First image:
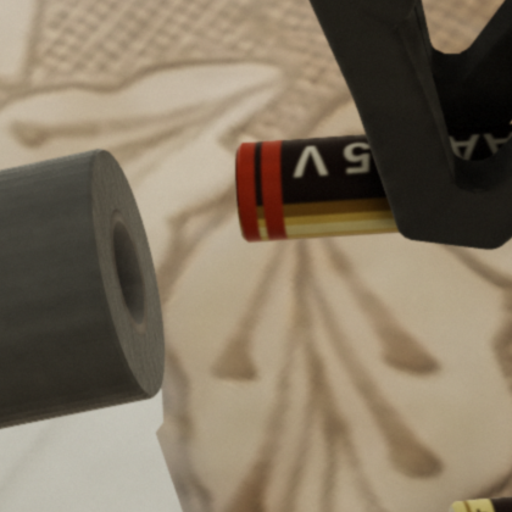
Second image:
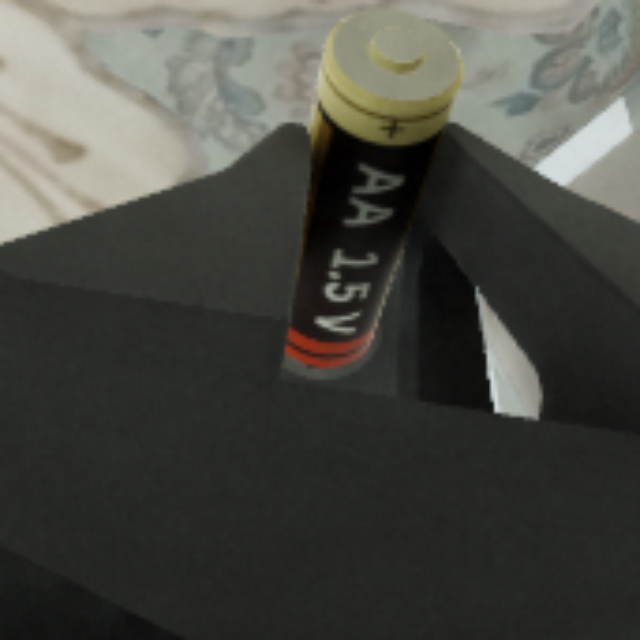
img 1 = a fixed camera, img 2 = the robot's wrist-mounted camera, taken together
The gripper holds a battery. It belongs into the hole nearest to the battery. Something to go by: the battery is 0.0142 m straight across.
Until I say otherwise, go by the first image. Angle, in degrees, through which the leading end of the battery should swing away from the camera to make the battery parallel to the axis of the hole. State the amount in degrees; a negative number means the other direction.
4.8

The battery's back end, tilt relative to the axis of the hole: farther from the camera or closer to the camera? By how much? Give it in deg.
4.8 degrees farther

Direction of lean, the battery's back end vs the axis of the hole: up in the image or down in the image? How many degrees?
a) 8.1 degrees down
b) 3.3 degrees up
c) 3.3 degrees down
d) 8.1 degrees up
a

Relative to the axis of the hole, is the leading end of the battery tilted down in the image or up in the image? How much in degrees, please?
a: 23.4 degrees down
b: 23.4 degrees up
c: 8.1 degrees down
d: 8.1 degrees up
d

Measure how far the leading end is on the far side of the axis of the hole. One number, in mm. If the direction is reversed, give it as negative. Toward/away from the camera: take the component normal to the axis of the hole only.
-6.5

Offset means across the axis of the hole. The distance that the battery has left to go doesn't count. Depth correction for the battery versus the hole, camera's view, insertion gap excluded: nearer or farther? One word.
farther
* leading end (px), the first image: (239,193)
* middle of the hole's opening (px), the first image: (129,272)
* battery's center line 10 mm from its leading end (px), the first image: (309,188)
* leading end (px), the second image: (319,325)
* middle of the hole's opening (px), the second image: (320,322)
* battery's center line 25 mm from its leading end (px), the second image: (353,205)
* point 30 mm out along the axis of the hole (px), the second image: (343,220)
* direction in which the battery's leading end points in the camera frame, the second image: [-0.16, 0.55, 0.82]
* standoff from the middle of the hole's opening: 19.4 mm
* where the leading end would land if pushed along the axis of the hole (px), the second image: (306,382)
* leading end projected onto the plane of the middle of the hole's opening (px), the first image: (108,221)

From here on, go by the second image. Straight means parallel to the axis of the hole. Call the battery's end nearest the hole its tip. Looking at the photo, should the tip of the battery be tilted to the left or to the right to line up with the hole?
To the right.

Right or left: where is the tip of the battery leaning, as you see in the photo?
left
